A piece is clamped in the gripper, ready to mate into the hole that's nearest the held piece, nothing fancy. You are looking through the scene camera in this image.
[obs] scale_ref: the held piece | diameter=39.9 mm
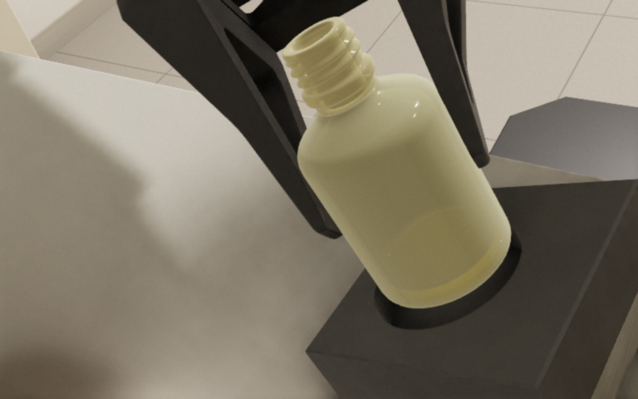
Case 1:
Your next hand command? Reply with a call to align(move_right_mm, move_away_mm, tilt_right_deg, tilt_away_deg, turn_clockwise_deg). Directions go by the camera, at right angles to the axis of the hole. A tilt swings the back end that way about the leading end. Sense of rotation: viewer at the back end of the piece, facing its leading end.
align(-1.8, -2.6, 0, 2, 0)
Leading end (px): (445, 258)
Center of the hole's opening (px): (444, 269)
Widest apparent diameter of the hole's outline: 161 px
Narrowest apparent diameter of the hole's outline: 92 px
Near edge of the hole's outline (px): (470, 313)
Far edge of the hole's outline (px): (423, 233)
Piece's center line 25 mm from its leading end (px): (405, 191)
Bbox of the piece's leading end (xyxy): [383, 210, 513, 311]
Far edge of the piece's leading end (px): (425, 226)
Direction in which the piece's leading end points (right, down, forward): [0.50, 0.74, 0.44]
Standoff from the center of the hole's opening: 1 mm
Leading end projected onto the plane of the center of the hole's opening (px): (447, 261)
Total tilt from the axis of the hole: 2 degrees
